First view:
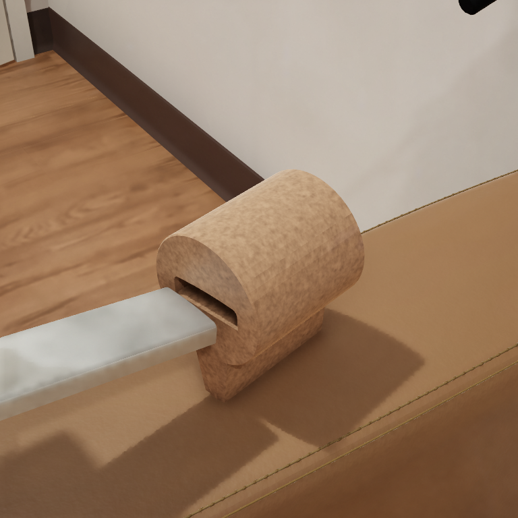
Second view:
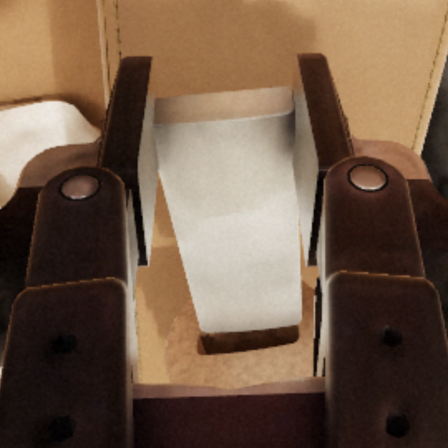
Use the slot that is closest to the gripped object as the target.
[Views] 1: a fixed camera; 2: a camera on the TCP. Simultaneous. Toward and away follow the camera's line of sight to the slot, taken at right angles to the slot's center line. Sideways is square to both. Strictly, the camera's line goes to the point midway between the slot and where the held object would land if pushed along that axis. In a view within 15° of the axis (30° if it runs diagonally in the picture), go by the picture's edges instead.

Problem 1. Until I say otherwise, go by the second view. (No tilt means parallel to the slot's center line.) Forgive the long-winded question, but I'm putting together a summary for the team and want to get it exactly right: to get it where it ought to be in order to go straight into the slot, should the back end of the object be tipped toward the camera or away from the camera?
Away
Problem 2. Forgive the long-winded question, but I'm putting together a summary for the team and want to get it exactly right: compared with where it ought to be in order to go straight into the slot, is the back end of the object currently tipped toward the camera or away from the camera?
Toward
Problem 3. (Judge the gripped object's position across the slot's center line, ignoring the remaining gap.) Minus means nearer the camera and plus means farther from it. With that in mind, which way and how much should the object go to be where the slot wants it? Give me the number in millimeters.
-2.0 mm
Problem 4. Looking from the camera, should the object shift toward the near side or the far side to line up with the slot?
Near side
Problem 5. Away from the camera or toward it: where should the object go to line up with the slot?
Toward it
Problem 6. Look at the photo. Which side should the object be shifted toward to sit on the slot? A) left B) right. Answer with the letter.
A
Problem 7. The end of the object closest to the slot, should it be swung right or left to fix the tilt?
It should be swung right.
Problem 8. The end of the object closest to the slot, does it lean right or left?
It leans left.
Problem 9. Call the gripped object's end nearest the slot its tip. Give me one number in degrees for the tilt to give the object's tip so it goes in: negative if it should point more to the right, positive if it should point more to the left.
-4.0°
